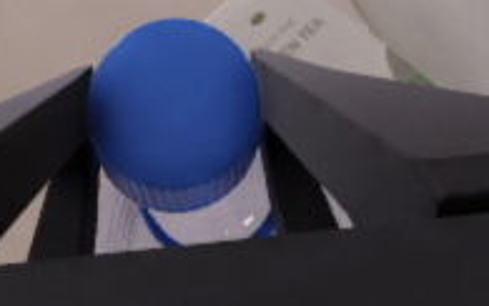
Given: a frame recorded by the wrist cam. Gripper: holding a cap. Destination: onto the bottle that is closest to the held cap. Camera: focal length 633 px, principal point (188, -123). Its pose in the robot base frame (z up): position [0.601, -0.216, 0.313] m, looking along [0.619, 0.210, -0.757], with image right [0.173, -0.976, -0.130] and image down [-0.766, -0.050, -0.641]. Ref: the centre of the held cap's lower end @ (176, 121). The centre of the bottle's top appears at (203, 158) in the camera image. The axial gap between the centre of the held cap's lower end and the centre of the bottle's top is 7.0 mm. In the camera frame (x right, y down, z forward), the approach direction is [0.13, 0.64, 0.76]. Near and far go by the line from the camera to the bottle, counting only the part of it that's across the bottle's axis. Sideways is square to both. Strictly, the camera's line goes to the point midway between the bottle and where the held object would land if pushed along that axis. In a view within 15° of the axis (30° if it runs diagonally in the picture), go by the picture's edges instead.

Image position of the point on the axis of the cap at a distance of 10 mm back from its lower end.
(173, 100)
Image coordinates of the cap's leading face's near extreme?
(209, 206)
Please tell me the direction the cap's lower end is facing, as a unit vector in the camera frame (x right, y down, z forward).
[0.04, 0.64, 0.77]
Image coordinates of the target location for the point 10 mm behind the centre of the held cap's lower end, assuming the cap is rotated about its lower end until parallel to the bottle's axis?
(168, 100)
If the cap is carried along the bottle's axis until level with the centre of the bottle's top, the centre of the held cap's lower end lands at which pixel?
(182, 134)
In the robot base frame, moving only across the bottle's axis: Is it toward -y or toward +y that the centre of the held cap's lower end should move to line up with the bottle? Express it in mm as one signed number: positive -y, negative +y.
5
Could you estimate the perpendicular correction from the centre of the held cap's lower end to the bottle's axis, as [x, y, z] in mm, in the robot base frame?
[-3.5, -4.6, 0.0]
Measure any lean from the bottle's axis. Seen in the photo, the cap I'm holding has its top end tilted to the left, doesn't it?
No
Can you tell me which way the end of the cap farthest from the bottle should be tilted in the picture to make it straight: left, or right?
Left
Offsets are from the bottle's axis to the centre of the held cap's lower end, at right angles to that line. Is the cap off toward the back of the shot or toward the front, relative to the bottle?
Toward the back
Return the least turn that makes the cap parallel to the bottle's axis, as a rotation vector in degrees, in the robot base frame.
[-5, -1, 0]
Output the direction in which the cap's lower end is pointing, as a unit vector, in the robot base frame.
[-0.01, 0.09, -1.00]
